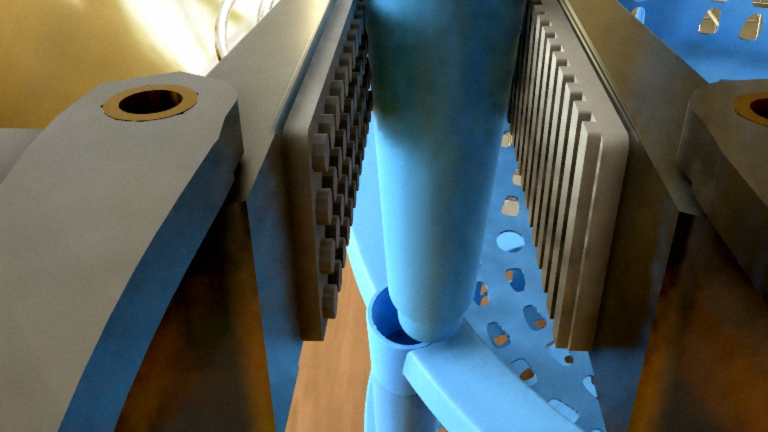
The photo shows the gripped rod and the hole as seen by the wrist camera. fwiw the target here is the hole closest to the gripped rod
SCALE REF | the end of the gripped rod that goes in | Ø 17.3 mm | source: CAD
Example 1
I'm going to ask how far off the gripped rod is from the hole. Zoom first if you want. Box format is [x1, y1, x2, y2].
[300, 152, 580, 432]
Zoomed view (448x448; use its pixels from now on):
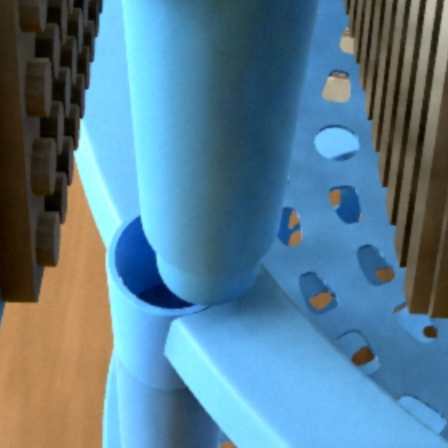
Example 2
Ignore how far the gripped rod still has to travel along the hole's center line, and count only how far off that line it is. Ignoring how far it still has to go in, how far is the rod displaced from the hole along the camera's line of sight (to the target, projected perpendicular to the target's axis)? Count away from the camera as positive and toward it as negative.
-2.3 mm
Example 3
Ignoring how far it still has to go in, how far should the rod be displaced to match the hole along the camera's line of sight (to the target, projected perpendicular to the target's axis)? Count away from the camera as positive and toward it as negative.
+2.3 mm
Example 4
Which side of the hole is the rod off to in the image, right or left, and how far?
Right, 5.9 mm
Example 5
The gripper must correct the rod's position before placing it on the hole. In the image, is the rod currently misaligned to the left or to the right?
To the right
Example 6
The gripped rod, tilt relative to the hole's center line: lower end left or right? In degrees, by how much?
1 deg right
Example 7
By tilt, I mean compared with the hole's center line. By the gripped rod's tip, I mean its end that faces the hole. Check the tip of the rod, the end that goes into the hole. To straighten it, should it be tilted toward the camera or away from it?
Toward the camera
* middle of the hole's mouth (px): (173, 256)
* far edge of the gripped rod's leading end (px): (210, 210)
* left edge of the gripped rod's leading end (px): (156, 255)
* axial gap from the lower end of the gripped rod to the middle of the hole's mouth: 3.9 mm
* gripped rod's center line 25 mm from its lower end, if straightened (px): (214, 172)
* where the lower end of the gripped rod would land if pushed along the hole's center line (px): (207, 269)
